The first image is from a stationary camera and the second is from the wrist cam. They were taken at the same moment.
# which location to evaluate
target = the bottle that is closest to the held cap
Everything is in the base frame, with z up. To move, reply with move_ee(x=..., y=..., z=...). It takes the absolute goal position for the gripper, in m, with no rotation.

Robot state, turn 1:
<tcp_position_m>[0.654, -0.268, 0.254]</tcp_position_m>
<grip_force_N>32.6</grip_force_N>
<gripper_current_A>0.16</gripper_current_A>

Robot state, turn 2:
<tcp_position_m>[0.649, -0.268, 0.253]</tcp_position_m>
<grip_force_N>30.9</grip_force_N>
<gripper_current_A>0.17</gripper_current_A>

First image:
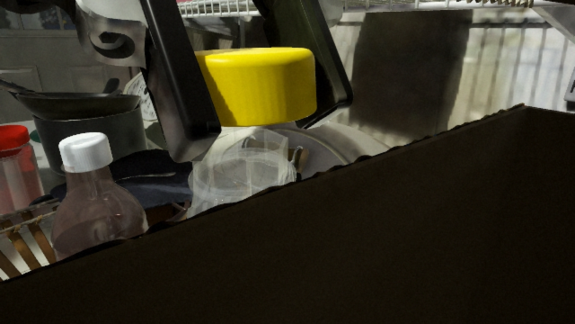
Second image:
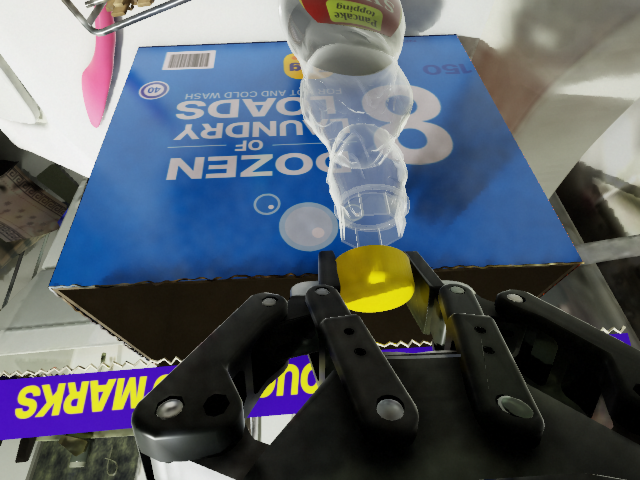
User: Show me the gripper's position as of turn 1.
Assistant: [0.654, -0.268, 0.254]

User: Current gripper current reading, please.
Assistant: 0.17 A

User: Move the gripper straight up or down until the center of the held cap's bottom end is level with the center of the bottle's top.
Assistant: move_ee(x=0.649, y=-0.268, z=0.241)
